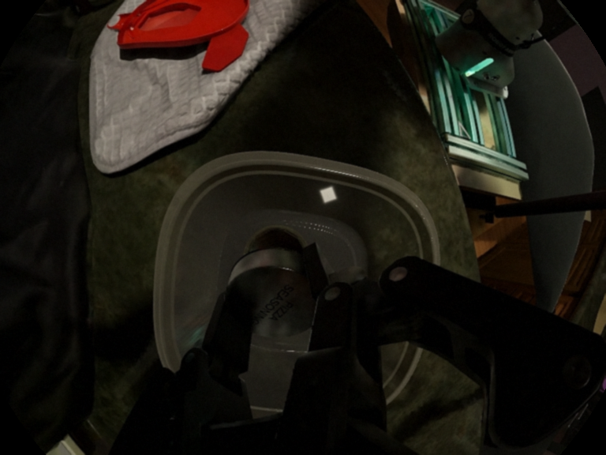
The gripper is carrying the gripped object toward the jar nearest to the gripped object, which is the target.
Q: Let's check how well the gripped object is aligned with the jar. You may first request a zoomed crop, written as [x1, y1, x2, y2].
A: [170, 170, 360, 360]
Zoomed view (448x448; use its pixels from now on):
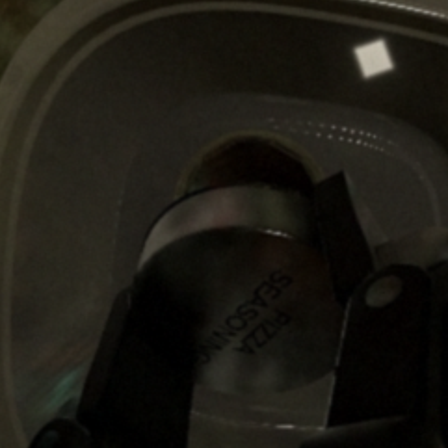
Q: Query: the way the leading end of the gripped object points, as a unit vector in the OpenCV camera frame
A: [-0.06, -0.43, 0.90]
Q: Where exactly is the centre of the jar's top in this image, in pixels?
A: (252, 216)
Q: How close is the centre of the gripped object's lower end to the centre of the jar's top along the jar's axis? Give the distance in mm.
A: Unclear when looking along the axis: about 7 to 21 mm. A look from the side would settle it.
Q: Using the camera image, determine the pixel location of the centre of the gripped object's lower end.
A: (249, 274)
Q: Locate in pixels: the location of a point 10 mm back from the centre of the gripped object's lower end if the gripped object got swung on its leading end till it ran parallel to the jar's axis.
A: (249, 286)
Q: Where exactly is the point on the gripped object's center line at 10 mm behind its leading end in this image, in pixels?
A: (247, 307)
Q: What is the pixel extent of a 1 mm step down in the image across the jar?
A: 4.3
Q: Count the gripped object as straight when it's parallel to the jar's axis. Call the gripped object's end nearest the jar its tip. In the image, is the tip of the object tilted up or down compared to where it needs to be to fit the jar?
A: up
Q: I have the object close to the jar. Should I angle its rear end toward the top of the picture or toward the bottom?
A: Top
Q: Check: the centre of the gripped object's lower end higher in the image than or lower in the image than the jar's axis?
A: lower
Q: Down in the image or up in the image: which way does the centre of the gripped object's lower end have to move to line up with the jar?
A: up
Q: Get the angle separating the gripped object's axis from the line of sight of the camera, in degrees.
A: 40
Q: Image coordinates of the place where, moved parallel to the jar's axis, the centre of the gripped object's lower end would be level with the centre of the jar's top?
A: (248, 258)
